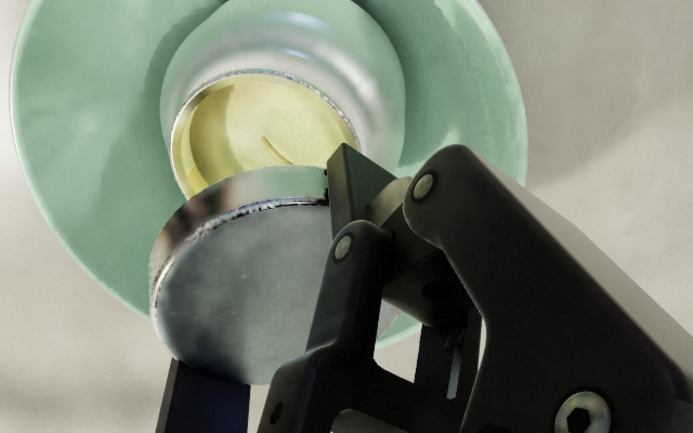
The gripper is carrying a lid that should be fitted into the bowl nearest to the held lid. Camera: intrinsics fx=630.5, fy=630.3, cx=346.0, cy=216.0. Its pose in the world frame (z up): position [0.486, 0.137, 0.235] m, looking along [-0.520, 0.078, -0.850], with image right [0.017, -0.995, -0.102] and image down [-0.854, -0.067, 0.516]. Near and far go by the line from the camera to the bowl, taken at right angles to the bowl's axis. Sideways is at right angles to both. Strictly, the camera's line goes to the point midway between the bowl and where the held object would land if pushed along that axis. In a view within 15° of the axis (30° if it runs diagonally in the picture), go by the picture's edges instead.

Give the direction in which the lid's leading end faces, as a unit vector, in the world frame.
[0.14, 0.34, -0.93]
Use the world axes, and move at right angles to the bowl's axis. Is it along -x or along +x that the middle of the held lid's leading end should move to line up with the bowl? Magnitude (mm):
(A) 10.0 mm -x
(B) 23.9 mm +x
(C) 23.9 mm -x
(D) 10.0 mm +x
D
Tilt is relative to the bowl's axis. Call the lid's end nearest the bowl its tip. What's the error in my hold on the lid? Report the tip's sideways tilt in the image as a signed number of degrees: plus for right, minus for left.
-21°
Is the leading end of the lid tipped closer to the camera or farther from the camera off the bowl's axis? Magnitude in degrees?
0°
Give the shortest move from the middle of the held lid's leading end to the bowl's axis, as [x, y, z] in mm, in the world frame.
[10.0, 10.8, 0.0]
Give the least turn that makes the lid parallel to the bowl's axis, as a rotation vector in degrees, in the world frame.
[-20, 8, 0]
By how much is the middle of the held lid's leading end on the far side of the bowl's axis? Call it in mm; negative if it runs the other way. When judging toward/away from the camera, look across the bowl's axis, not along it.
5.5
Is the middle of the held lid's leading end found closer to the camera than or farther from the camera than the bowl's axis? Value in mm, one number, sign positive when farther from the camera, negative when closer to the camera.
5.5
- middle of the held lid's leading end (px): (278, 266)
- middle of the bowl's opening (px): (262, 172)
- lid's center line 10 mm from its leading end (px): (284, 294)
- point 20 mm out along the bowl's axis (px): (245, 206)
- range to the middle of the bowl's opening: 18.6 cm
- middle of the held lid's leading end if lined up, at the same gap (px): (234, 231)
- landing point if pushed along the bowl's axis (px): (299, 204)
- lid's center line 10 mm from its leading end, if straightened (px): (270, 291)
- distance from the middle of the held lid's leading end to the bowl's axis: 14.7 mm
